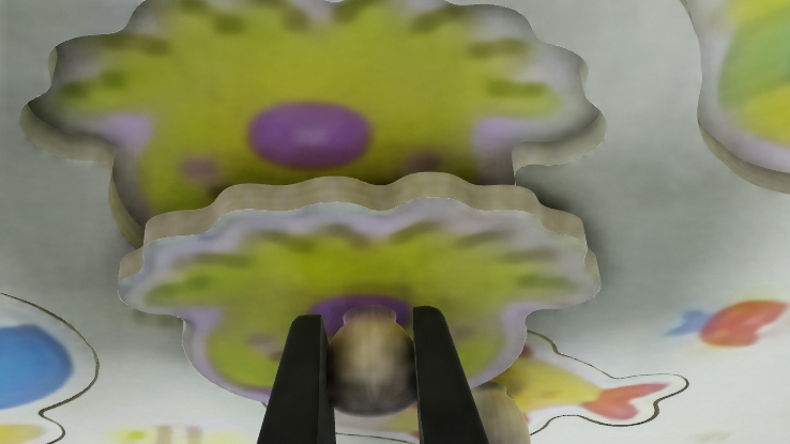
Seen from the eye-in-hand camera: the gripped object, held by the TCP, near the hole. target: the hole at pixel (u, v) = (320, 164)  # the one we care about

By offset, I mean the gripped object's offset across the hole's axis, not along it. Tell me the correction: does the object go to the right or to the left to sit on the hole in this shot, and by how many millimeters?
To the left, 5.0 millimeters
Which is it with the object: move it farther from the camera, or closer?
Move it closer to the camera, 24.0 mm.
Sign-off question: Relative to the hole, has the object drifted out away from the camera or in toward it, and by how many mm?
Out away from the camera, 24.0 mm
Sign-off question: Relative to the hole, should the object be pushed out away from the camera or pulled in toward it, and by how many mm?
In toward the camera, 24.0 mm
